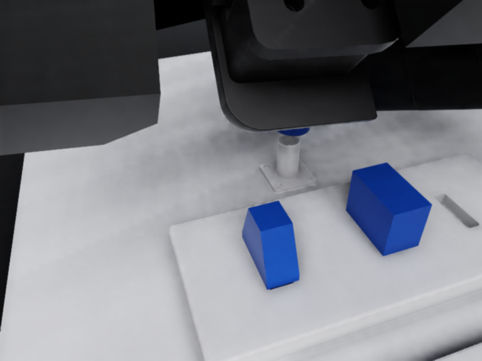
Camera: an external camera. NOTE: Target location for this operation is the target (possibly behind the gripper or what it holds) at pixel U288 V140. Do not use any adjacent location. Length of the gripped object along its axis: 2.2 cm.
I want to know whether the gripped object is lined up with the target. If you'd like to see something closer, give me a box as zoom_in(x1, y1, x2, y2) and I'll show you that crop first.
zoom_in(230, 70, 330, 170)
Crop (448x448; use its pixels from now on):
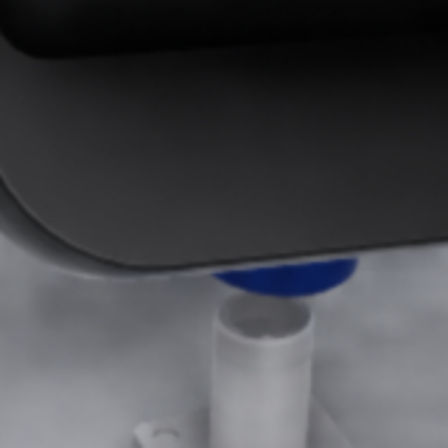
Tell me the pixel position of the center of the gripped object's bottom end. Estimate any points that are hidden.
[273, 254]
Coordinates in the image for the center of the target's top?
[264, 314]
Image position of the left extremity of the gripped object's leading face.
[188, 244]
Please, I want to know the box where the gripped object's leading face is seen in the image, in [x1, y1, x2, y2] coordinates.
[189, 210, 357, 300]
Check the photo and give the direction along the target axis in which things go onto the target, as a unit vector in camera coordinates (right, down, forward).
[0.03, 0.79, 0.62]
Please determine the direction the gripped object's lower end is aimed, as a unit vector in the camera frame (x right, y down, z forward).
[-0.06, 0.78, 0.62]
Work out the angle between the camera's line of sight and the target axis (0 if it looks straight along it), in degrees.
57.6
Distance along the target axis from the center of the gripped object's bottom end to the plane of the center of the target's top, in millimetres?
2.8 mm
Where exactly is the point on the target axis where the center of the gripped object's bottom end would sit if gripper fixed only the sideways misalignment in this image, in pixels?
[265, 284]
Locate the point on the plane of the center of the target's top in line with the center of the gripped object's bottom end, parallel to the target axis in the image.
[271, 282]
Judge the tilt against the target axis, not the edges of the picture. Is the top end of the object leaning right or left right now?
Right
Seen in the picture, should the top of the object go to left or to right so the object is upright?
left
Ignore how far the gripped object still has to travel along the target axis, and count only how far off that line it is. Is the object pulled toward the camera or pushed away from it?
pushed
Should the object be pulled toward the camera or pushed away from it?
pulled
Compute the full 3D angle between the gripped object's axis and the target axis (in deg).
5.1
